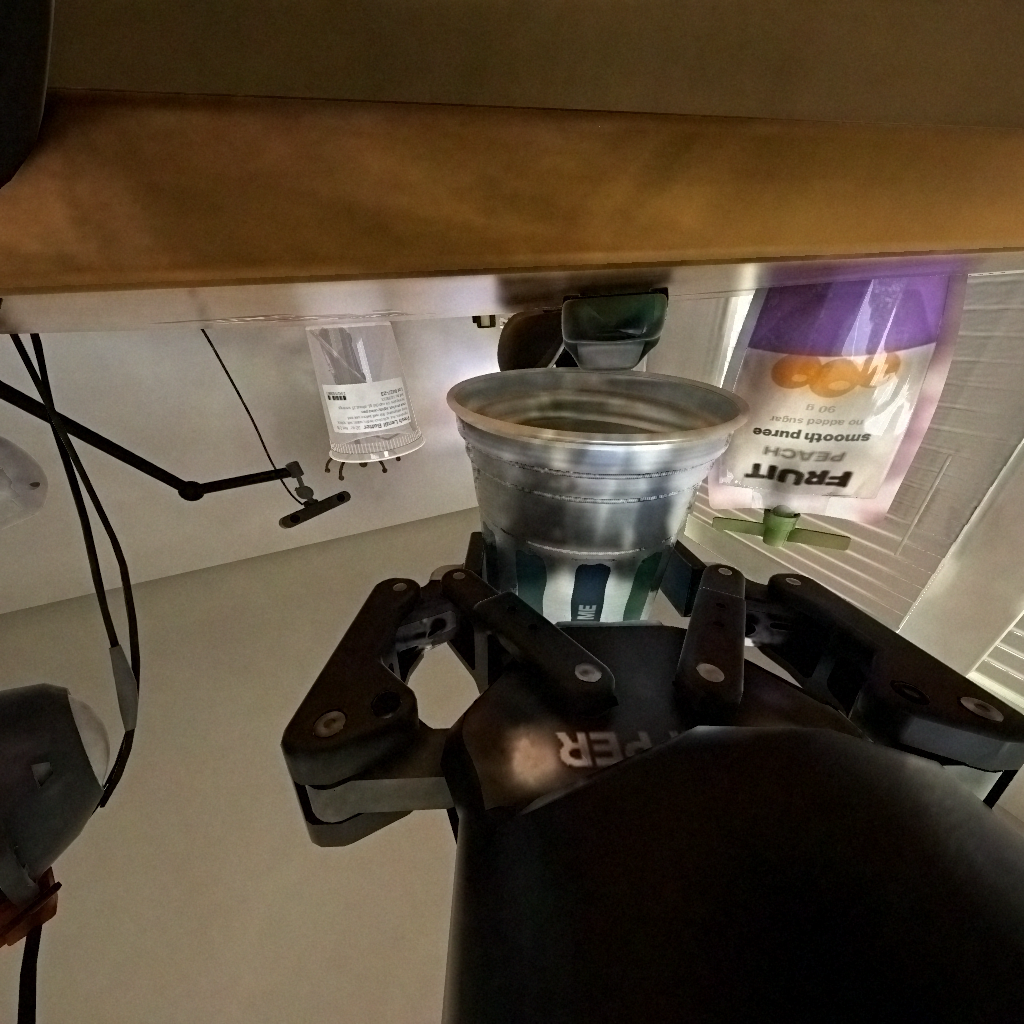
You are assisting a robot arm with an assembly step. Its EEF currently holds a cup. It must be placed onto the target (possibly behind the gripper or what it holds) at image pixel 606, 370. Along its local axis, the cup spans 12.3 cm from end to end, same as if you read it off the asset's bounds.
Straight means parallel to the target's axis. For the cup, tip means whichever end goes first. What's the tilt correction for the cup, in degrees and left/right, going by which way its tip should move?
4° left

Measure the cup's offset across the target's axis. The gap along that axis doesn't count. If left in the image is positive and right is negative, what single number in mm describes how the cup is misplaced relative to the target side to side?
+5.5 mm

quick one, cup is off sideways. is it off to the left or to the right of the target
to the left
